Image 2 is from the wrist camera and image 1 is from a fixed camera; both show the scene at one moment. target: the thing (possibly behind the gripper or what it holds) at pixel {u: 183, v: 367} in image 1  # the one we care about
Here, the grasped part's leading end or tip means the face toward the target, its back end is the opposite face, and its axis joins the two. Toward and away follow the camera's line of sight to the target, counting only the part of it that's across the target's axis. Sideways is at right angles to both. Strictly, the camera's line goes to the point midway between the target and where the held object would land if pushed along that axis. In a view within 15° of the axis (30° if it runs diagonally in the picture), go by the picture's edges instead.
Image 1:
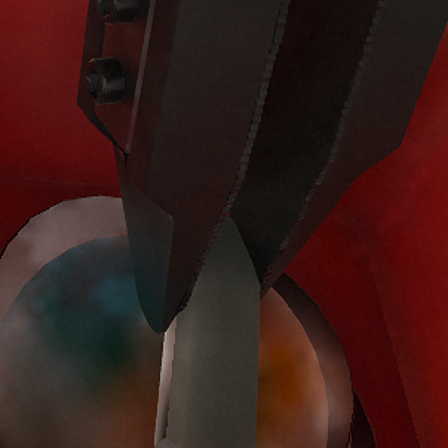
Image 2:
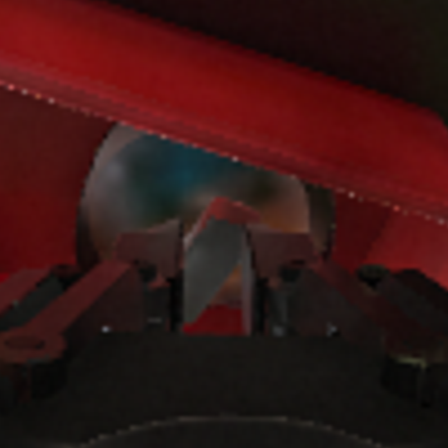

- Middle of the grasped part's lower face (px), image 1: (200, 343)
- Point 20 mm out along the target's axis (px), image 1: (225, 304)
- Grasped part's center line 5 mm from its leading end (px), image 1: (212, 332)
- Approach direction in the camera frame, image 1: [-0.31, 0.64, 0.70]
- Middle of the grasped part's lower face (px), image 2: (204, 249)
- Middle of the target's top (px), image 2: (204, 228)
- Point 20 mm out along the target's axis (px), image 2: (204, 276)
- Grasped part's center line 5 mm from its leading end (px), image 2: (203, 264)
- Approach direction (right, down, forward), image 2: [0.04, -0.39, 0.92]
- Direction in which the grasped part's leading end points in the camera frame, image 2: [0.05, -0.51, 0.86]
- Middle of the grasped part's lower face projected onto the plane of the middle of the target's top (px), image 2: (204, 229)
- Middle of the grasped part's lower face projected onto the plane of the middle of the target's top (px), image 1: (183, 369)
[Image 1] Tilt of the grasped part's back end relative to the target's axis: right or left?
Right
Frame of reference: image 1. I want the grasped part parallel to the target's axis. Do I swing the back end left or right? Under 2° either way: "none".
Left
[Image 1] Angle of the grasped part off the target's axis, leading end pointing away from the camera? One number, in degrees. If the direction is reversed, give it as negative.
5
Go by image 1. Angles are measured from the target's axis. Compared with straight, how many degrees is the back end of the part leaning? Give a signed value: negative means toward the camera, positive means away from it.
-5°
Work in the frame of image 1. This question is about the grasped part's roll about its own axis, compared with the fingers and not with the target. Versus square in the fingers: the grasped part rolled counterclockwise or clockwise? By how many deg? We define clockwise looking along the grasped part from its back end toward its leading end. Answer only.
Clockwise, 27°
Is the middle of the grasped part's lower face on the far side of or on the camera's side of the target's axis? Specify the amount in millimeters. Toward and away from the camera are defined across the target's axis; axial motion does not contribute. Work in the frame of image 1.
0 mm
